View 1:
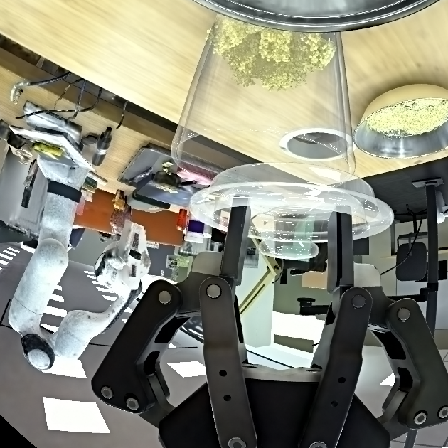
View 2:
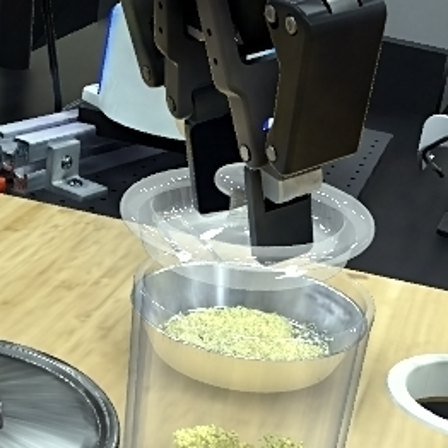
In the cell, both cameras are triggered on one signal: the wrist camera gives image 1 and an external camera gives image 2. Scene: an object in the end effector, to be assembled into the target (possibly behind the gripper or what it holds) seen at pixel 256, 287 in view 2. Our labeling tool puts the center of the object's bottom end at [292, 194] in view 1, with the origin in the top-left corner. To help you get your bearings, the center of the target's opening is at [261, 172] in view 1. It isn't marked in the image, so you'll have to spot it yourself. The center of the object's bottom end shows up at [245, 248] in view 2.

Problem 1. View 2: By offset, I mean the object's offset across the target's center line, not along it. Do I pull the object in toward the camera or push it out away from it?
Pull it in toward the camera, 14.1 mm.

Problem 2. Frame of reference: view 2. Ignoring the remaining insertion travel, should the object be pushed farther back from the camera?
No.

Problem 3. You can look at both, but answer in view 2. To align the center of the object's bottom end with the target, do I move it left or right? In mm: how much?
Right, 5.8 mm

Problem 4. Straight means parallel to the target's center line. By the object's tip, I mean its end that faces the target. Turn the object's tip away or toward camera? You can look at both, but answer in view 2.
toward

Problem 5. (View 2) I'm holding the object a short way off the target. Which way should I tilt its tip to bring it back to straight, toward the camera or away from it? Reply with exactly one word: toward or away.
toward

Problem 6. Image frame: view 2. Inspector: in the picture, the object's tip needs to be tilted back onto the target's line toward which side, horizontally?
Left

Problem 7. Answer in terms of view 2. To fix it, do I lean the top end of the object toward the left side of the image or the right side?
Right side
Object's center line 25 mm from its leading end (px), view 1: [288, 247]
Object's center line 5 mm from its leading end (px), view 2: [246, 235]
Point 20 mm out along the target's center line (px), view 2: [264, 235]
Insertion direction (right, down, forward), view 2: [-0.16, 0.91, 0.39]
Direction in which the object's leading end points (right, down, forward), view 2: [-0.11, 0.89, 0.43]
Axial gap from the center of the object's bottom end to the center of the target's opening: 9.0 mm
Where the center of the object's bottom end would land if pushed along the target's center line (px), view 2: [242, 270]
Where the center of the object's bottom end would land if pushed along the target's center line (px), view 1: [293, 176]
